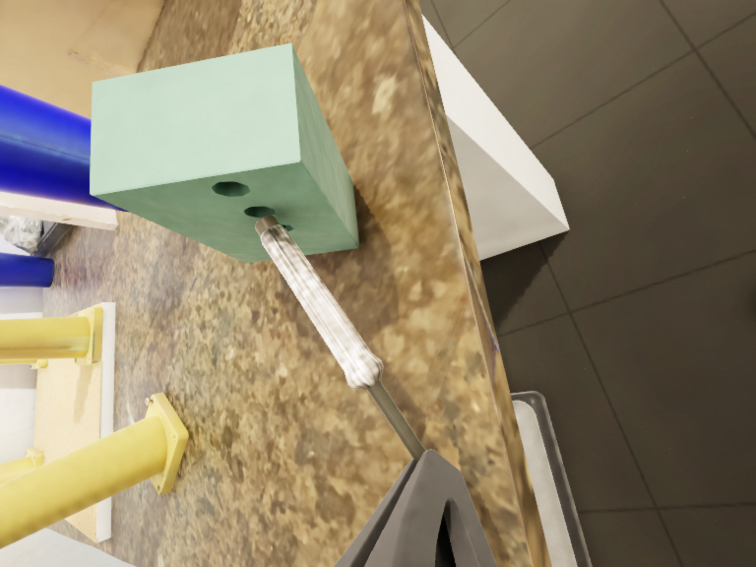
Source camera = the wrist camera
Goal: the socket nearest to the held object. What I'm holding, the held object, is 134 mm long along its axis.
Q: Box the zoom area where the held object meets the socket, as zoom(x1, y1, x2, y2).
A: zoom(220, 160, 360, 300)
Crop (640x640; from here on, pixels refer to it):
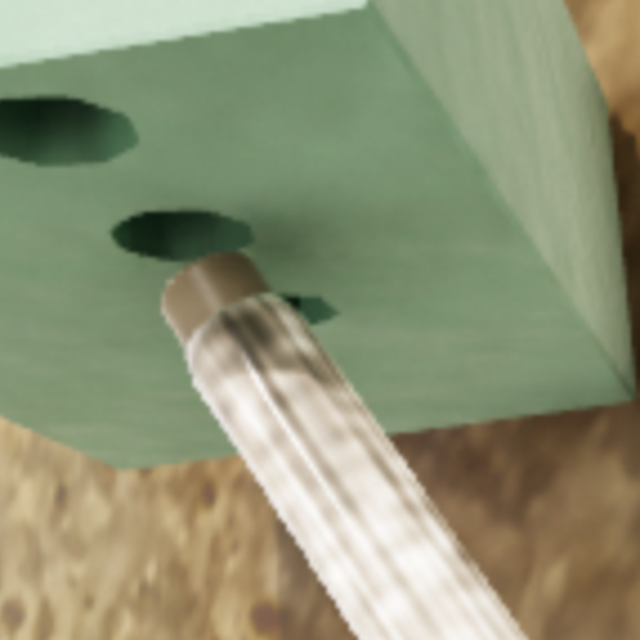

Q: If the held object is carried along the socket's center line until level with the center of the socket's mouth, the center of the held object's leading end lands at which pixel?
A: (198, 242)

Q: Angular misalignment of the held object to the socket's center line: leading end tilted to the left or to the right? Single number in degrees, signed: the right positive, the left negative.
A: -26.4

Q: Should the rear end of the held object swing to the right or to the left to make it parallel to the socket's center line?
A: left

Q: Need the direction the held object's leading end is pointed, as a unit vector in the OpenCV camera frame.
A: [-0.57, -0.80, 0.20]

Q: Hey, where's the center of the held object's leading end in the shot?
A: (200, 275)

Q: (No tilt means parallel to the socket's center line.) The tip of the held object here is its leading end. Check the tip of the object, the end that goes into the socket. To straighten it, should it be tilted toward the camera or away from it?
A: Toward the camera

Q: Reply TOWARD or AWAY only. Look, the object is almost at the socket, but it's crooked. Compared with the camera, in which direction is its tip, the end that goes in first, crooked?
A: AWAY

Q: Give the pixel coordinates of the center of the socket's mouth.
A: (183, 236)
